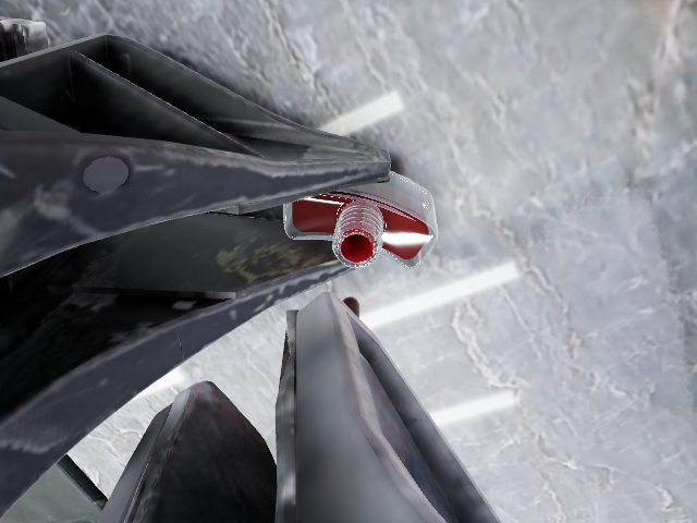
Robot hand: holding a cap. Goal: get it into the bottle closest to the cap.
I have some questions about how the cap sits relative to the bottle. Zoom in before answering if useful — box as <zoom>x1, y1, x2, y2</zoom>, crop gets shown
<zoom>280, 200, 410, 330</zoom>
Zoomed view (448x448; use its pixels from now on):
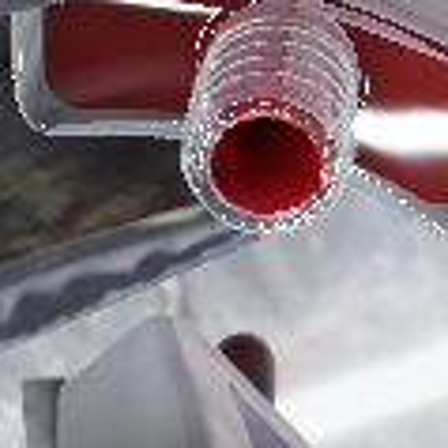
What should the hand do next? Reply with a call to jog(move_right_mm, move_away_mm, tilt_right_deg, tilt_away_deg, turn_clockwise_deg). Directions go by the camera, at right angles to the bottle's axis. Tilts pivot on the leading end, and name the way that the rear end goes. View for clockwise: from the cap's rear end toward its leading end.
jog(-0.2, -1.9, -5, 1, 0)
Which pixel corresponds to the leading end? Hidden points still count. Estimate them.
[242, 354]
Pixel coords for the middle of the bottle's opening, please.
[265, 166]
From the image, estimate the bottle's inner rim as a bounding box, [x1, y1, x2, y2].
[211, 117, 320, 215]
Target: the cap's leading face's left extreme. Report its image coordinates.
[209, 351]
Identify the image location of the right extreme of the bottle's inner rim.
[320, 174]
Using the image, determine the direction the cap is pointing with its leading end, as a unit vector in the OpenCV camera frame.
[-0.02, -0.46, 0.89]
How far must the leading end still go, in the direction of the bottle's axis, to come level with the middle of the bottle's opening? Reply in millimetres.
20 mm
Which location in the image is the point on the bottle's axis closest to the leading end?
[244, 326]
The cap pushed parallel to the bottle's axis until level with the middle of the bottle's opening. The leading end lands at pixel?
[264, 192]
